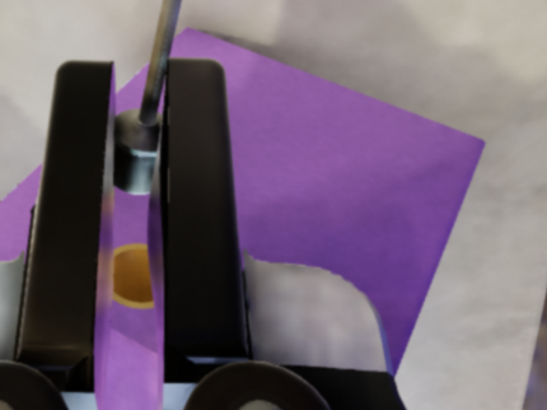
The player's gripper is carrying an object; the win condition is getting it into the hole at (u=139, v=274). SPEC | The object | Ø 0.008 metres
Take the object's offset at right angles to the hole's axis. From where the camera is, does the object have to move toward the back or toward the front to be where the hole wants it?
back

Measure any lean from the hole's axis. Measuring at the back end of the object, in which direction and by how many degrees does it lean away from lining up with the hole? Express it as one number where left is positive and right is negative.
-4°

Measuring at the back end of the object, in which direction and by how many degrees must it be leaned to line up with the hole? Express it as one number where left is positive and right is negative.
+4°
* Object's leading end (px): (134, 176)
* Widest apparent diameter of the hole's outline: 68 px
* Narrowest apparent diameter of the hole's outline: 53 px
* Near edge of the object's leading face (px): (132, 196)
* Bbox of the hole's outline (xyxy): [106, 248, 173, 302]
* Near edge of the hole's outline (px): (137, 302)
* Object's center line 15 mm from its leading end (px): (154, 81)

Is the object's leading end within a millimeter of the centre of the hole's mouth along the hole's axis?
No
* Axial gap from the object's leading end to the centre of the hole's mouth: 27.6 mm
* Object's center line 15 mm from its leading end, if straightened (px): (144, 81)
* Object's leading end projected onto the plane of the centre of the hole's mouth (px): (120, 312)
